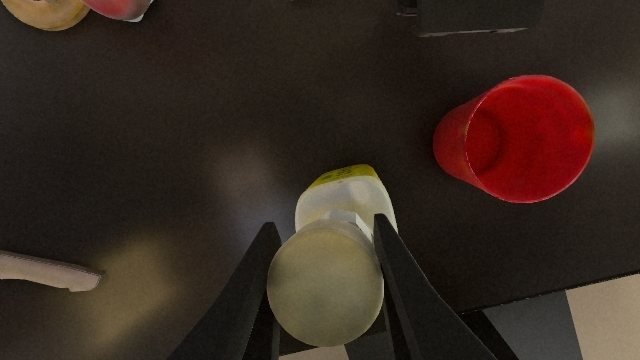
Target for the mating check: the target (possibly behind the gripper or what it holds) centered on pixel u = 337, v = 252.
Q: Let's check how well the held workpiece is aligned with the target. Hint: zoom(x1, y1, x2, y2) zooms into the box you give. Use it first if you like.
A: zoom(270, 180, 420, 330)
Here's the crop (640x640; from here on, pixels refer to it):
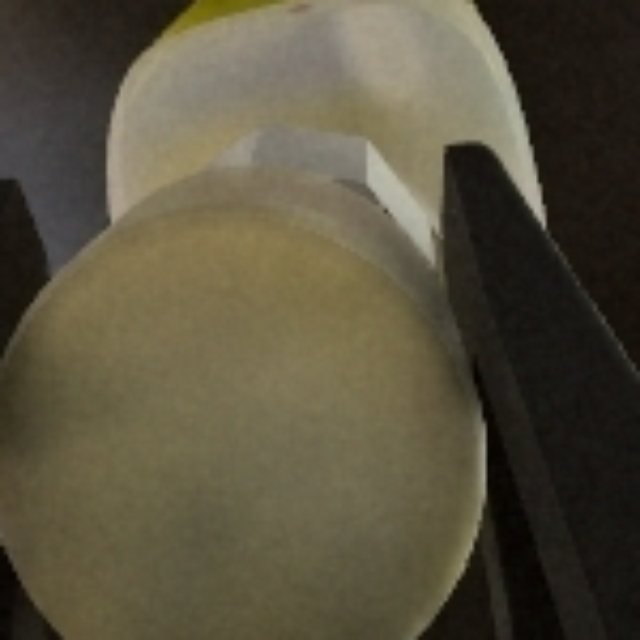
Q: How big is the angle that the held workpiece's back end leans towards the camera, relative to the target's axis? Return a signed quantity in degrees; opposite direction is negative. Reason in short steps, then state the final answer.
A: Leading end at [254, 371]
20 mm back along its center line: [231, 461]
If it were straight, that would be at [228, 501]
The difference has a component of 38.6 px towards the camera
At about 14.11 px/mm, that's 38.6 / 14.11 = 2.7 mm
Its back end leans asin(2.7 / 20) = 8° that way, so its leading end points away from the camera
=> 8
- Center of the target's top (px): [287, 307]
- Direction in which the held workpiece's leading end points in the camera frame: [0.11, 0.01, 0.99]
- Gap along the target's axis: 15.7 mm
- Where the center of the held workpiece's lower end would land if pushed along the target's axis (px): [268, 300]
